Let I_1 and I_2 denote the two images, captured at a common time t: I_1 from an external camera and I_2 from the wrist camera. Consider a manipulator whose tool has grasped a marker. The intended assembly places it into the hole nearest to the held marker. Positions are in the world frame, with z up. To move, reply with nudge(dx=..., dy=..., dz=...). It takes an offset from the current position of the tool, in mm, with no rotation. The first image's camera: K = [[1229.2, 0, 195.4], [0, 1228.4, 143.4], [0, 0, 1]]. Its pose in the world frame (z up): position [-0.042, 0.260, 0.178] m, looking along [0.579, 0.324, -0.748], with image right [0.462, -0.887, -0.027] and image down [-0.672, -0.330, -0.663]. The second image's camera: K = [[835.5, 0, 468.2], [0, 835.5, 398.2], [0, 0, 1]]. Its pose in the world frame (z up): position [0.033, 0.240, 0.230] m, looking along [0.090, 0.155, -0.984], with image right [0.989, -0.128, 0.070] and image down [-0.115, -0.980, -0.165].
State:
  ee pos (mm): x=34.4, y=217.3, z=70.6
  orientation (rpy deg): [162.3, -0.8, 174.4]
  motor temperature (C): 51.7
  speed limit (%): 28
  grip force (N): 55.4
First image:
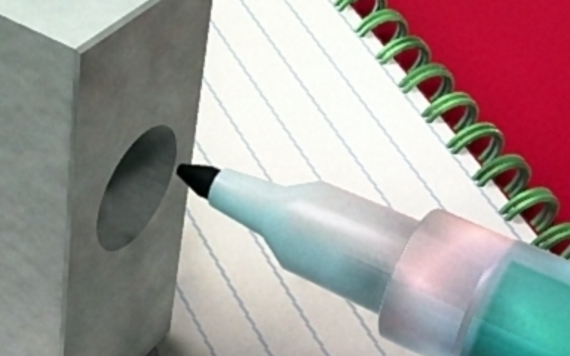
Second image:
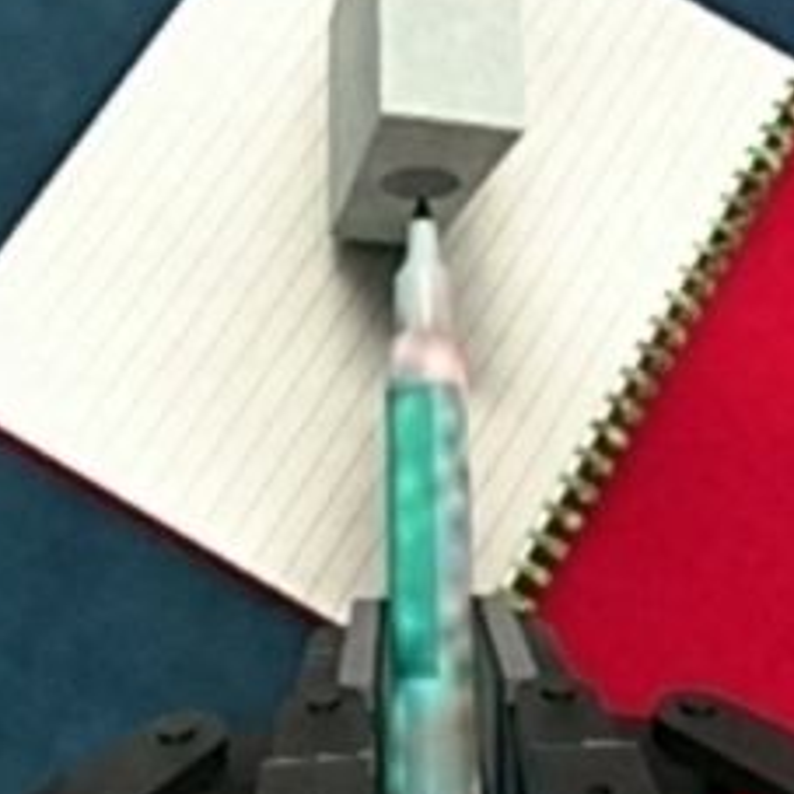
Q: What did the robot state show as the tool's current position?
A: x=34.4, y=217.3, z=70.6
